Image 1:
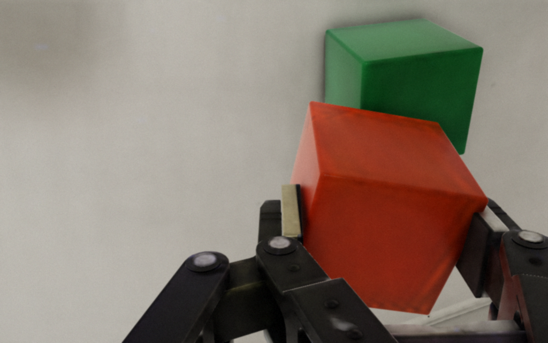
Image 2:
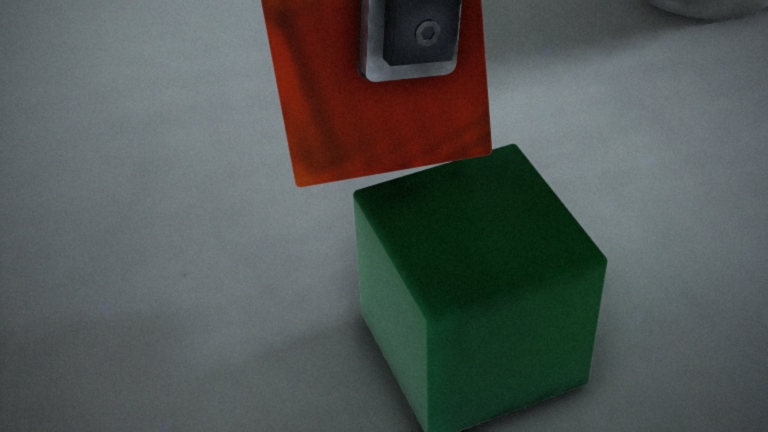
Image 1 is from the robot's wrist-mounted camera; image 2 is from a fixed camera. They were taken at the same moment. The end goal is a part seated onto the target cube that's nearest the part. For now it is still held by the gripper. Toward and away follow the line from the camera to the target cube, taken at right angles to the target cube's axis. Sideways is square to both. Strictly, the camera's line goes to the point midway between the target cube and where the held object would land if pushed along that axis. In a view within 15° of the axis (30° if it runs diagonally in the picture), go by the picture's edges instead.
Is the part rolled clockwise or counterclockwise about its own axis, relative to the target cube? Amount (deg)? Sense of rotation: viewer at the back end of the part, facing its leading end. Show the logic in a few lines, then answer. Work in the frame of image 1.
Across its leading end, its midline runs from (295, 157) to (416, 176)
Matched to the target cube, that would run from (294, 169) to (419, 163)
So it's rolled about 13° clockwise
=> Clockwise, 13 deg
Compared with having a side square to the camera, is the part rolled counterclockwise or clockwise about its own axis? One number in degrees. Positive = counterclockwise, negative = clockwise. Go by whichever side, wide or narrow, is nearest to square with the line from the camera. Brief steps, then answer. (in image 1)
Across its leading end, its midline runs from (295, 157) to (416, 176)
Square to the camera, that would run from (296, 183) to (419, 149)
So it's rolled about 29° clockwise
=> -29
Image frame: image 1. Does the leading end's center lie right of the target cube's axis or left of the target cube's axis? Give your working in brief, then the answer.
Leading end at (356, 166), target cube at (418, 113)
Gap along the axis ≈ 12.8 mm
Pushed straight on, it lands at (346, 151)
Its miss has a component of 79.7 px left
Scale that way ≈ 2.48 px/mm
Offset = 79.7 / 2.48 = 32.1 mm
=> Left
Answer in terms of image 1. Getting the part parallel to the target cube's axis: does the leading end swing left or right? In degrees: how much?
Left, 9 deg
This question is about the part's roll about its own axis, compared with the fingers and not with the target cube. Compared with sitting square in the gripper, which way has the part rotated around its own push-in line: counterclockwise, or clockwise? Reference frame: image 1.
It has rotated clockwise, by 12 degrees.
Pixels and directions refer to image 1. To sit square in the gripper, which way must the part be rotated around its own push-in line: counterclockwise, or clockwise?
It must be rotated counterclockwise, by 12 degrees.
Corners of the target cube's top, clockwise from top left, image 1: (363, 62), (486, 46), (466, 155), (357, 173)
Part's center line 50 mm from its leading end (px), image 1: (381, 253)
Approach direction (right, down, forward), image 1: [-0.20, -0.51, 0.84]
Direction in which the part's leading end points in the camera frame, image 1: [0.00, -0.53, 0.85]
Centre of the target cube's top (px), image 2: (475, 222)
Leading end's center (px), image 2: (381, 127)
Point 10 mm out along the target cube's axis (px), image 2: (476, 193)
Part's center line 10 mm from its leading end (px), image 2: (377, 93)
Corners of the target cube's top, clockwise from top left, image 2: (350, 188), (515, 139), (611, 259), (428, 321)
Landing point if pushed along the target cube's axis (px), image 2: (383, 164)
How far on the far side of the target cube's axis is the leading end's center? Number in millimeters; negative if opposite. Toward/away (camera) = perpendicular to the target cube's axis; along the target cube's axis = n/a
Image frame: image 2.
23.2
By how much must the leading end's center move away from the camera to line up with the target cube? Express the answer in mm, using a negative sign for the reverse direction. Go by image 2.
-23.2
